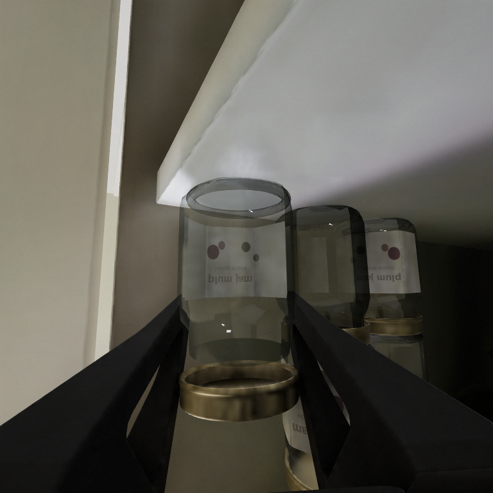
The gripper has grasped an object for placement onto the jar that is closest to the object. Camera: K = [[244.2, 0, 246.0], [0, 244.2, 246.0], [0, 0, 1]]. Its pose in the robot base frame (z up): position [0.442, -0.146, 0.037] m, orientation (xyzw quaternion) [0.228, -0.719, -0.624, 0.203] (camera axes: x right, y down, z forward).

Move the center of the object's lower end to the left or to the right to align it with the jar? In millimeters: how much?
Right, 0.3 mm

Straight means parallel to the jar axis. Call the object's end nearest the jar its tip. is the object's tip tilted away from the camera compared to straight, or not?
yes

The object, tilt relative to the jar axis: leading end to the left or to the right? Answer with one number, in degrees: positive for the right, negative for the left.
-1

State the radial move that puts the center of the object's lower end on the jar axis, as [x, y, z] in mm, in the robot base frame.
[-0.5, 0.3, 0.0]

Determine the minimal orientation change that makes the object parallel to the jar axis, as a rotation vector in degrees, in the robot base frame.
[-7, -3, 0]

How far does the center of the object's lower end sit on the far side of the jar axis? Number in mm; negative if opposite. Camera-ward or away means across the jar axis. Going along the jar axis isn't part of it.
-0.5
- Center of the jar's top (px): (239, 349)
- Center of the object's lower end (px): (239, 371)
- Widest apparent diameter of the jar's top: 101 px
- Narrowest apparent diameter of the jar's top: 29 px
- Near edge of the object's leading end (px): (238, 388)
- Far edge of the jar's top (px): (239, 338)
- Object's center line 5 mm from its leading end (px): (239, 384)
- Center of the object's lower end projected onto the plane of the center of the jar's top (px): (239, 349)
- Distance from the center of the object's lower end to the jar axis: 0.6 mm
